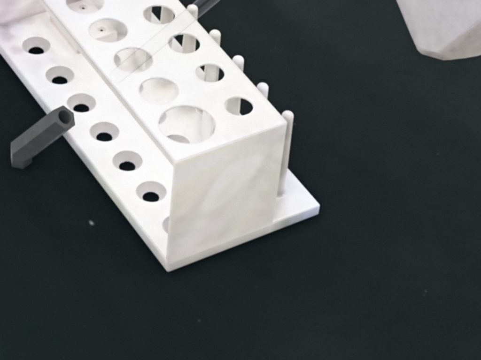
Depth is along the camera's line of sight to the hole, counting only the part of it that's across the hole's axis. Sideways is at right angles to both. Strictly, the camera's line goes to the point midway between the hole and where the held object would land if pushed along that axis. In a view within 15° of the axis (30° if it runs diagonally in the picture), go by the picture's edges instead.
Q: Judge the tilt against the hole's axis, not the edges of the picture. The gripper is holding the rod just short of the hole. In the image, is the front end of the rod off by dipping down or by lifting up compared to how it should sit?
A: down
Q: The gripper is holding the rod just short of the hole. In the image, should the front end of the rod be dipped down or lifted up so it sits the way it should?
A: up
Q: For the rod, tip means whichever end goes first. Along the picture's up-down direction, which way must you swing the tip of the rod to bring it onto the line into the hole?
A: Upward
